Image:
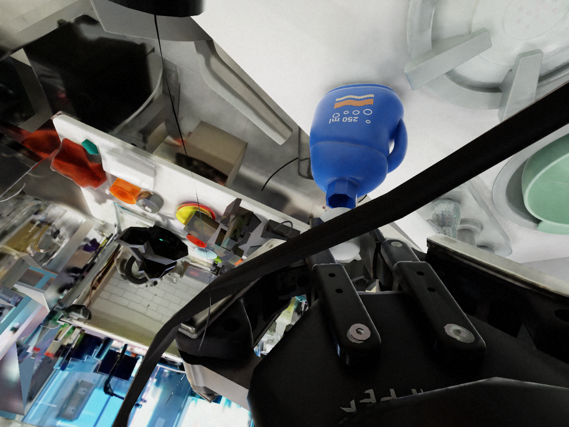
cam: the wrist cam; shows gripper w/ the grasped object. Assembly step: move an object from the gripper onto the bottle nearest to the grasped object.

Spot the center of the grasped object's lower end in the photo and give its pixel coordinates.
[338, 220]
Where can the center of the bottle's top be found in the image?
[340, 202]
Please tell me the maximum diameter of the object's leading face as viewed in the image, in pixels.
41
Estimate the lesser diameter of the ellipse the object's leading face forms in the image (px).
25
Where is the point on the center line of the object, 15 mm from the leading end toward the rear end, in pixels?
[341, 239]
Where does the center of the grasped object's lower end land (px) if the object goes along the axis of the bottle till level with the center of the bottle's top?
[340, 206]
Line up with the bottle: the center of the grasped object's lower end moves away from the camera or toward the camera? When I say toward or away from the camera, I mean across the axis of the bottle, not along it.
Toward
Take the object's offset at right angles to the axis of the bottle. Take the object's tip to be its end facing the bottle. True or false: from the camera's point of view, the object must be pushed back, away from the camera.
False
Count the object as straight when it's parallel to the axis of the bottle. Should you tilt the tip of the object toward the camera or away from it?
toward
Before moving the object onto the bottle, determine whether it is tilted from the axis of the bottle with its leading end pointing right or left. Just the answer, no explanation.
Left
